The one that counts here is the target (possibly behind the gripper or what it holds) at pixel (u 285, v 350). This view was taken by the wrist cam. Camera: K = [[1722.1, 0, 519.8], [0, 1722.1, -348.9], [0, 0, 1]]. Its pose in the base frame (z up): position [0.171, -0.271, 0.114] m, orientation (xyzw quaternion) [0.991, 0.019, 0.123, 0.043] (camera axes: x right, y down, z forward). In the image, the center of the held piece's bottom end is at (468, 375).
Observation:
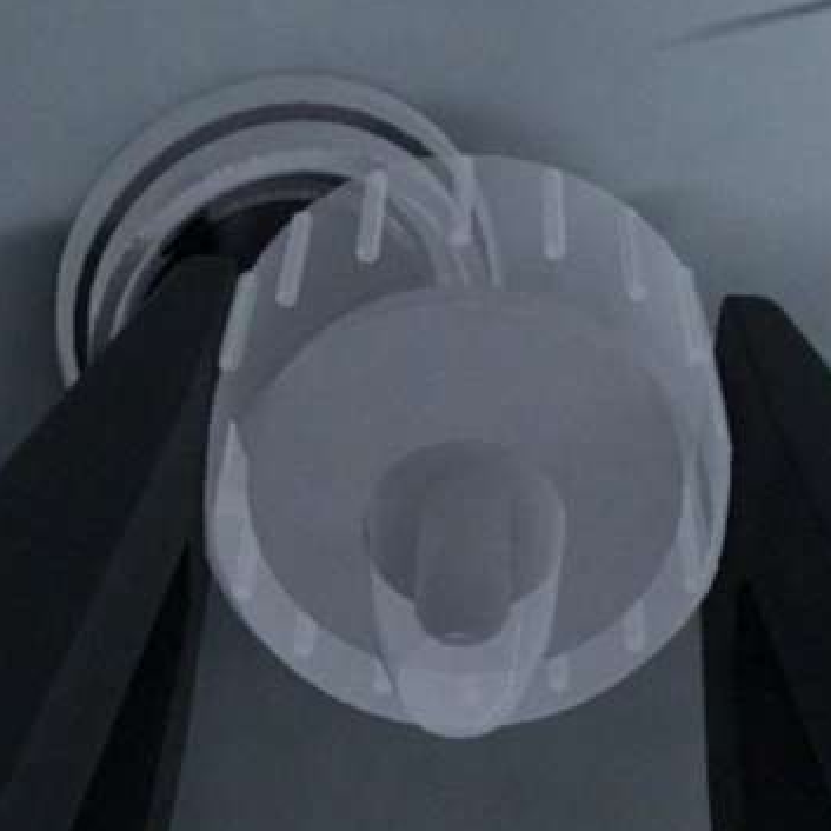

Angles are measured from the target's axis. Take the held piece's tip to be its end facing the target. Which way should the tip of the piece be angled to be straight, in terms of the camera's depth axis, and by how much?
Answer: Away from the camera, 4°

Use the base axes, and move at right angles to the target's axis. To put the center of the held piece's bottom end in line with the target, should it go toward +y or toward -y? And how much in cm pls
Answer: 0.03 cm -y

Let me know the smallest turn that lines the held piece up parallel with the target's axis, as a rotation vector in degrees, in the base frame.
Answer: [-9, 13, 0]

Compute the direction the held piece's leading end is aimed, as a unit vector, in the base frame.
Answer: [0.22, 0.15, -0.96]

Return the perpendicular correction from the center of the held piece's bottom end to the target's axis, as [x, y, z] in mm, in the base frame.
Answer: [-10.6, -0.3, 0.0]

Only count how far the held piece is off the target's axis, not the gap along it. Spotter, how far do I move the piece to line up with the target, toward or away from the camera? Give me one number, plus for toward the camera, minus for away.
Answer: +3.2 mm

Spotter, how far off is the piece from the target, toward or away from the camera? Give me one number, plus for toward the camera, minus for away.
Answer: -3.2 mm

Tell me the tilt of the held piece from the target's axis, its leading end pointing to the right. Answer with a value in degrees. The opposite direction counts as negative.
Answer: +15

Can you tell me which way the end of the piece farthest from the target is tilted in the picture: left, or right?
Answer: Left

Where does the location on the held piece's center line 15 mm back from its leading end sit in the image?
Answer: (463, 555)

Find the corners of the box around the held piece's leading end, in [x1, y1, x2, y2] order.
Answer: [218, 144, 718, 591]

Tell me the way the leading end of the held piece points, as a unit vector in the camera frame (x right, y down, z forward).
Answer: [-0.01, -0.23, 0.97]

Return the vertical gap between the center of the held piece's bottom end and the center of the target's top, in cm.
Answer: 0.55

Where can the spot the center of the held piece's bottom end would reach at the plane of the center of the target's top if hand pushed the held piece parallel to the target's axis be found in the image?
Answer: (450, 333)

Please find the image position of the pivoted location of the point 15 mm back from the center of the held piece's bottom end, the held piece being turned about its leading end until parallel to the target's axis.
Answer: (529, 515)
